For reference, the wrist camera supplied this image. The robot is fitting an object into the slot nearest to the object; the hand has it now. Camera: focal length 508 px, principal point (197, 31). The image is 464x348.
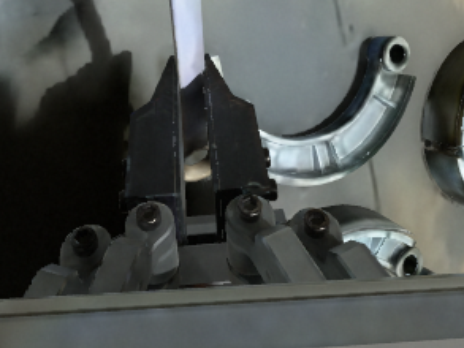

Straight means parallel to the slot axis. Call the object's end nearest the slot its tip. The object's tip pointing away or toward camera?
away

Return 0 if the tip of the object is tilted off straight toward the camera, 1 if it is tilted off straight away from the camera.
1

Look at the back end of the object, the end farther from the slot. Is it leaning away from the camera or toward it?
Toward it

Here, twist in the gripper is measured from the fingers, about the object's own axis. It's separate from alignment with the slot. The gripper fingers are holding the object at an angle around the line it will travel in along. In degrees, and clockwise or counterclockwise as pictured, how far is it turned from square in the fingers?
19 degrees, counterclockwise

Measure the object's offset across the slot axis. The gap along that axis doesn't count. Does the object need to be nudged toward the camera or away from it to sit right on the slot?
Toward it

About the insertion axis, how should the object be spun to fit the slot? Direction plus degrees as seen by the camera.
CW 18°

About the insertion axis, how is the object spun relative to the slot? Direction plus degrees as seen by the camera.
CCW 18°

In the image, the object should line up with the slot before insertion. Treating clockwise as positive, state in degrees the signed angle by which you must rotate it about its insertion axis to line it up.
+18°
